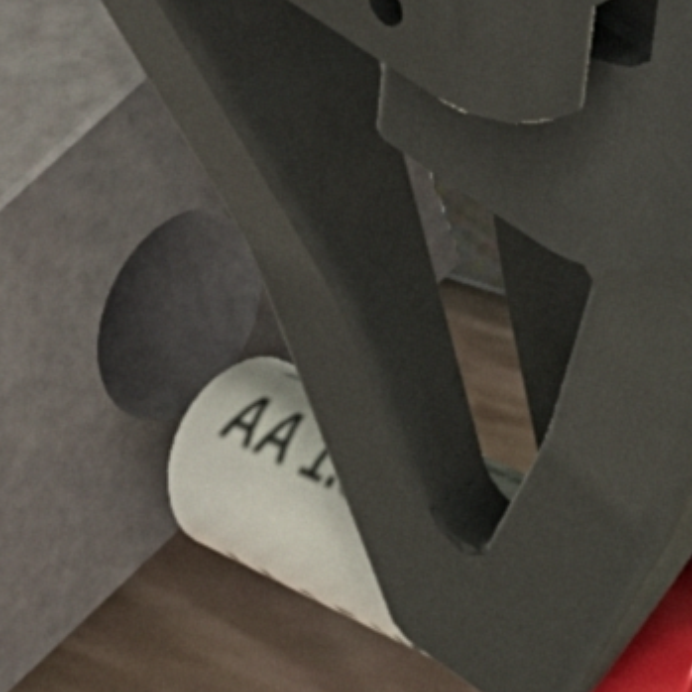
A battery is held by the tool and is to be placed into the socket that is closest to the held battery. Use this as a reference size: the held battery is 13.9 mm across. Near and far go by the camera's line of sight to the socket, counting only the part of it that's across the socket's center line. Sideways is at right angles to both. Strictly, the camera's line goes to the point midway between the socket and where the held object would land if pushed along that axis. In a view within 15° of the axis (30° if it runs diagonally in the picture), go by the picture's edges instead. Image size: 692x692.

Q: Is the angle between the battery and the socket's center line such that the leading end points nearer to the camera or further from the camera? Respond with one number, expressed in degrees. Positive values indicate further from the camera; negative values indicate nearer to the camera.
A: -0.1

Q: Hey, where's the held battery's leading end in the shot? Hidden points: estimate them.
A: [233, 447]

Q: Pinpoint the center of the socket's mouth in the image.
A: [180, 314]

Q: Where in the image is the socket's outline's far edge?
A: [244, 346]

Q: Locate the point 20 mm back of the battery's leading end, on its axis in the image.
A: [436, 545]

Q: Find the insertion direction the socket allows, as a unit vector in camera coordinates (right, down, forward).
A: [-0.69, -0.29, 0.66]

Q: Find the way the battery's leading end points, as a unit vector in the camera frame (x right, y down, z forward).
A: [-0.70, -0.28, 0.66]

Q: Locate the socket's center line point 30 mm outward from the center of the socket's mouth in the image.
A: [480, 459]

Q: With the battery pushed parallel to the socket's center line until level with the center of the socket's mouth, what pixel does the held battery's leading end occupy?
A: [152, 407]

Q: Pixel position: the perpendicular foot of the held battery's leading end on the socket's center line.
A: [261, 354]
